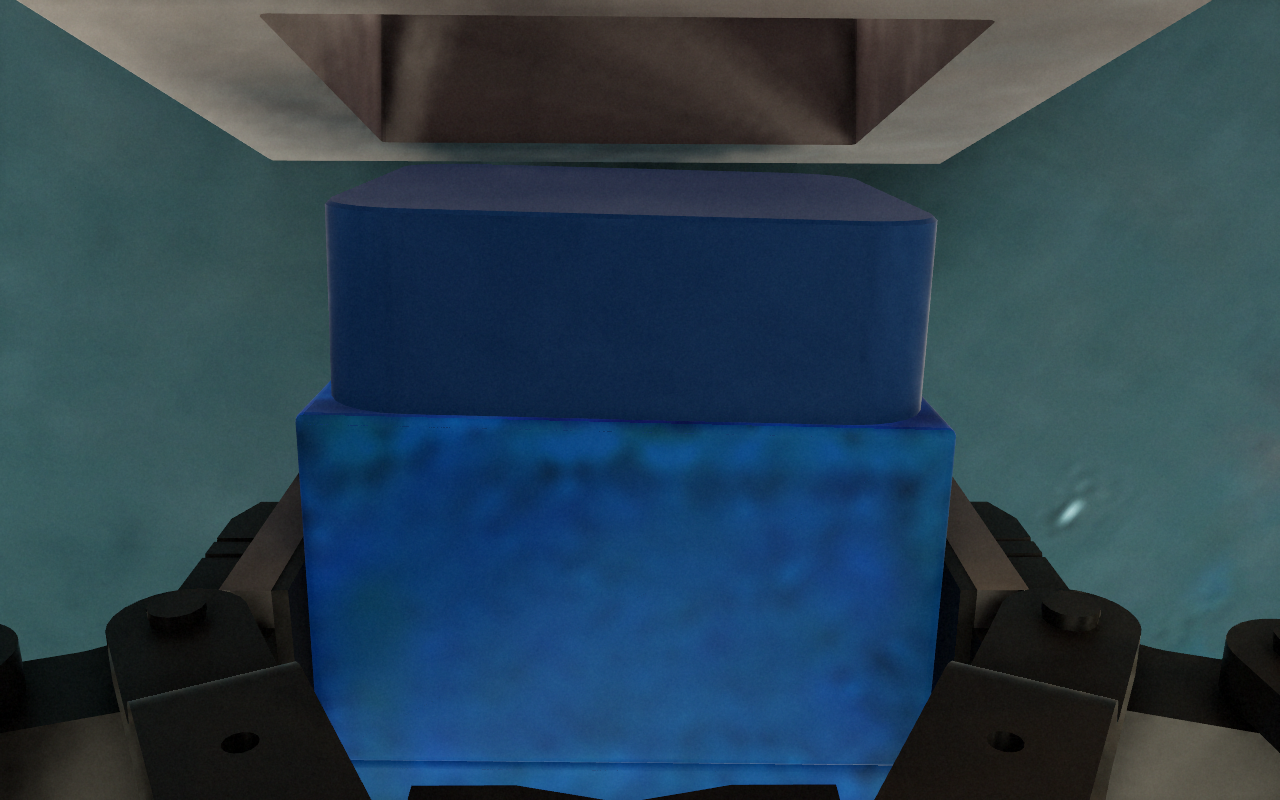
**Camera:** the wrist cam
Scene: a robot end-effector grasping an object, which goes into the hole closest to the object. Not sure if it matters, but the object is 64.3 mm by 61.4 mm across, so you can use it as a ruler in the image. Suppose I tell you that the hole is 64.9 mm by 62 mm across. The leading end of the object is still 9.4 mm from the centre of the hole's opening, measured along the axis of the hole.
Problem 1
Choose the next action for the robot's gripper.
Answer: Tilt the object's rear end 13° toward the viewer, pivoting on its leading end. Shift the object 0.8 mm to the left and 4.5 mm toward the viewer. Then slide it straight in.
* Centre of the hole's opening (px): [624, 94]
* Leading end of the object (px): [631, 184]
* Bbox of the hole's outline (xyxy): [256, 13, 997, 145]
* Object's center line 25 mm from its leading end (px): [628, 392]
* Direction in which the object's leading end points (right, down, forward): [0.02, -0.97, -0.25]
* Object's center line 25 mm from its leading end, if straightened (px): [631, 399]
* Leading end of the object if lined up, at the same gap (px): [624, 178]
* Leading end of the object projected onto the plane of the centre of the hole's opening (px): [631, 102]
